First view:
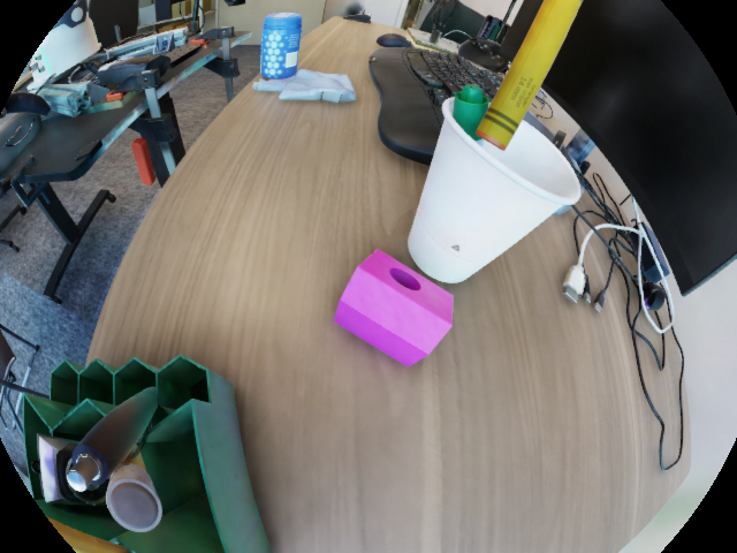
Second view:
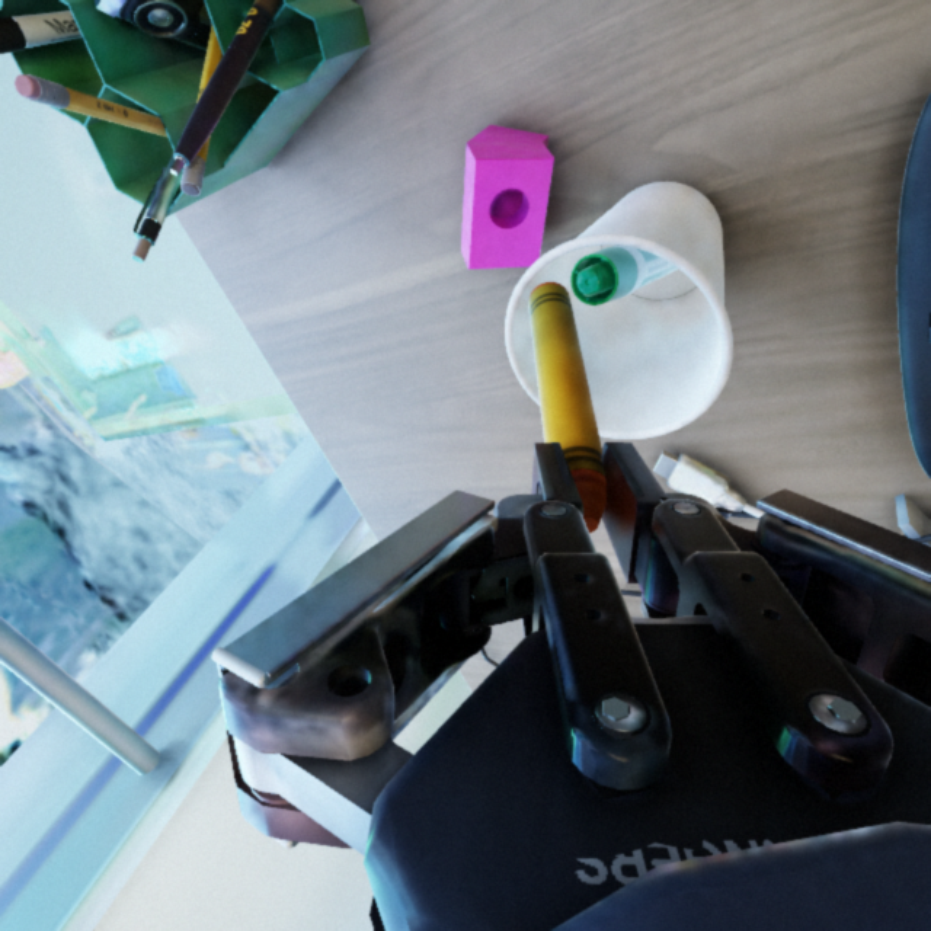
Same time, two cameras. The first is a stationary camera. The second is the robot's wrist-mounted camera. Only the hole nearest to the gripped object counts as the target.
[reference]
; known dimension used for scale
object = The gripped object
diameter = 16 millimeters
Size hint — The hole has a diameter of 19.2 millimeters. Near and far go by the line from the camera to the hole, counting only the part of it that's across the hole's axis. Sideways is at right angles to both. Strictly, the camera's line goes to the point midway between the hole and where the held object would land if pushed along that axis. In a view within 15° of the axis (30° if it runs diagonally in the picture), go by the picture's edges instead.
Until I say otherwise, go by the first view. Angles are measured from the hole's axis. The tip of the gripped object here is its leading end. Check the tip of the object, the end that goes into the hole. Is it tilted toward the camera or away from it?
Away from it
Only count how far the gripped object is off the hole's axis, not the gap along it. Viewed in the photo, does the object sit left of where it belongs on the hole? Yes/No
No
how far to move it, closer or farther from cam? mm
farther, 3.0 mm
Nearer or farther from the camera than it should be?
nearer
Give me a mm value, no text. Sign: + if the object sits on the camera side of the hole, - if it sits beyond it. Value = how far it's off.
3.0
